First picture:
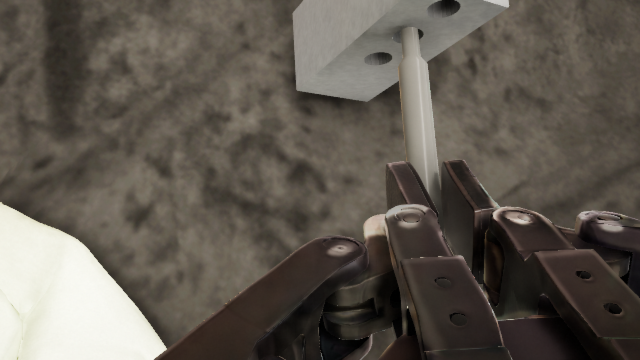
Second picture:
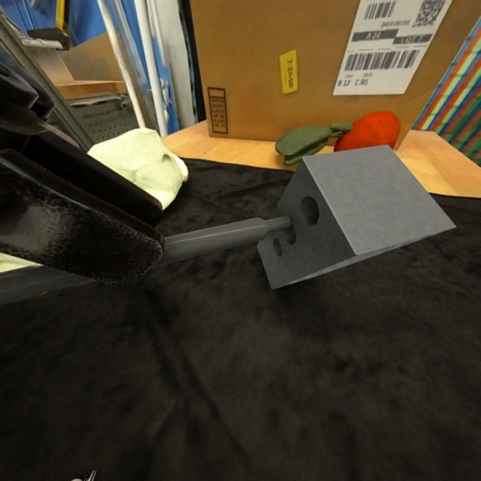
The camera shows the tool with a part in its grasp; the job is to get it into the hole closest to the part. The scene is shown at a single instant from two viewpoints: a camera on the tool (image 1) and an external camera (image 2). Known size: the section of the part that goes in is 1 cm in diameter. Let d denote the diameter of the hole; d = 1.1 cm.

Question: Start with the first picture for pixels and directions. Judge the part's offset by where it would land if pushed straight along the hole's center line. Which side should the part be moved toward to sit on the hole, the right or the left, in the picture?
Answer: left
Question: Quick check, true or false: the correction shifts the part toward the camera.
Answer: False
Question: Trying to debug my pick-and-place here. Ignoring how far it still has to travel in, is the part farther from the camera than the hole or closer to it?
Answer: Closer
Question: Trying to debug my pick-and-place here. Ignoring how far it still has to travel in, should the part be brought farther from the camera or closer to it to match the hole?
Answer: Farther
